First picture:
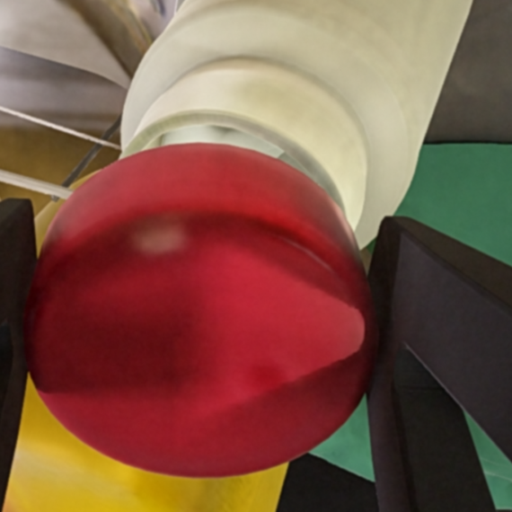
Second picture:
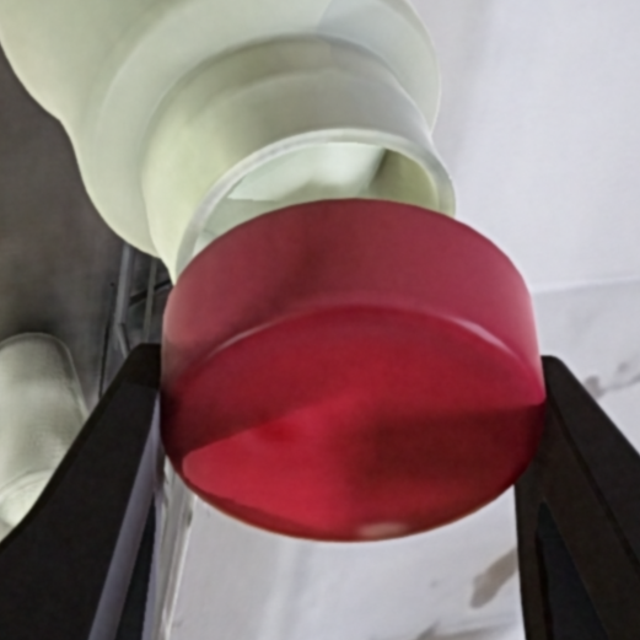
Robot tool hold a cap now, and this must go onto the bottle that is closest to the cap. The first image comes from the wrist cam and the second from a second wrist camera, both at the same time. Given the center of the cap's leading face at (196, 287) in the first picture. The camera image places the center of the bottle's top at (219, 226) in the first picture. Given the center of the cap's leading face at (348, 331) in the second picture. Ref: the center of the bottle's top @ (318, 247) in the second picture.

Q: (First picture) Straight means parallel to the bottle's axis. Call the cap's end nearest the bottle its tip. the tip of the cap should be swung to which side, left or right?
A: right
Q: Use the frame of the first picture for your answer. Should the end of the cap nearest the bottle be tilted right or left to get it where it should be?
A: right
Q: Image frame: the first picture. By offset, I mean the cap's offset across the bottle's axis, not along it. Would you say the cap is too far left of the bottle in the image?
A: No
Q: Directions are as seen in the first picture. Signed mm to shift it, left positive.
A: 0.9 mm
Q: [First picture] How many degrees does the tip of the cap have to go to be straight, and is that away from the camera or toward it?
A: 8°, toward the camera
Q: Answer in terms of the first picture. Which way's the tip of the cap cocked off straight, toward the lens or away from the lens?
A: Away
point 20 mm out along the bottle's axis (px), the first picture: (172, 317)
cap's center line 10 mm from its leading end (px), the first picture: (195, 340)
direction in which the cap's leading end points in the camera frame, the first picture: [0.10, -0.55, 0.83]
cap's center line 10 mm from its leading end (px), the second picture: (351, 408)
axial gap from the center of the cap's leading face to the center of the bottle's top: 13.5 mm
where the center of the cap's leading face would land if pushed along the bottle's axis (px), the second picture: (311, 247)
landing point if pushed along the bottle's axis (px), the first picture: (225, 228)
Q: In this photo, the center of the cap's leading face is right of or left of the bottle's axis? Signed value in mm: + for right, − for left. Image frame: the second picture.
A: -0.7
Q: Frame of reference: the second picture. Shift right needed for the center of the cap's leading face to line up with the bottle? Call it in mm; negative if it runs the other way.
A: 0.7
